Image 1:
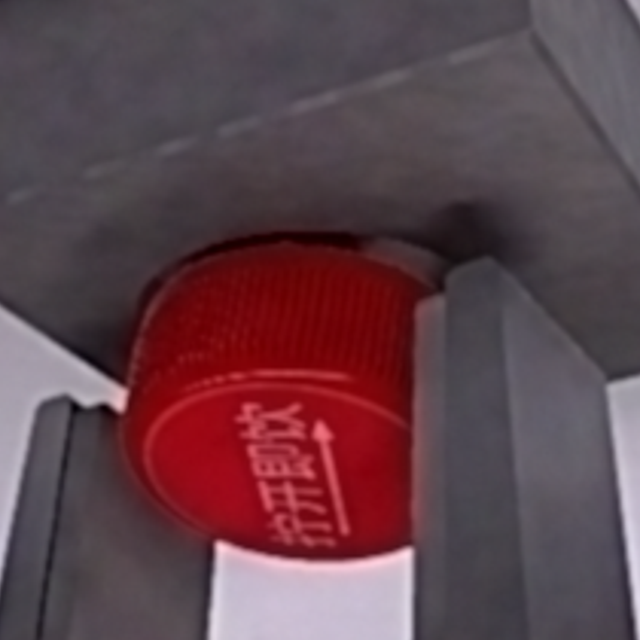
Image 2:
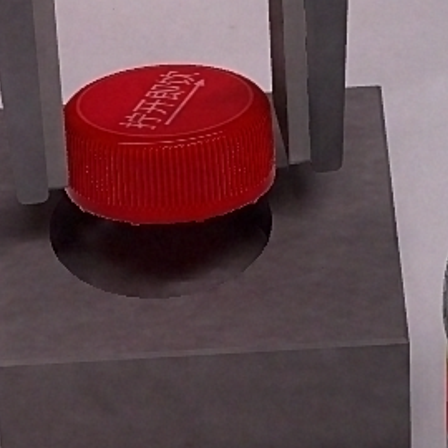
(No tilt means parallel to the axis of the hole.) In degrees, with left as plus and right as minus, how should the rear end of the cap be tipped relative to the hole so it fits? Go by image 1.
-7°
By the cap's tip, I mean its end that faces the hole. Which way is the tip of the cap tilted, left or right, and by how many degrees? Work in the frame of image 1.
Right, 7 degrees
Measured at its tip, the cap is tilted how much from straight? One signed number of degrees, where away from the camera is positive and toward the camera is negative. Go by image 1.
+13°
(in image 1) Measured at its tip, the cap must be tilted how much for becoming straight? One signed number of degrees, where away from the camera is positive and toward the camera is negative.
-13°
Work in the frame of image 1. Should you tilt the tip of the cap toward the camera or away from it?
toward
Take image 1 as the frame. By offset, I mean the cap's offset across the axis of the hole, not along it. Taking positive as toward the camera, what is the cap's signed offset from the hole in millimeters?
+3.3 mm
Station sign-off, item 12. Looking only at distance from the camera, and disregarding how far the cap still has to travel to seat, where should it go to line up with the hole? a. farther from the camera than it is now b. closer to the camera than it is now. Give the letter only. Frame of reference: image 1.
a
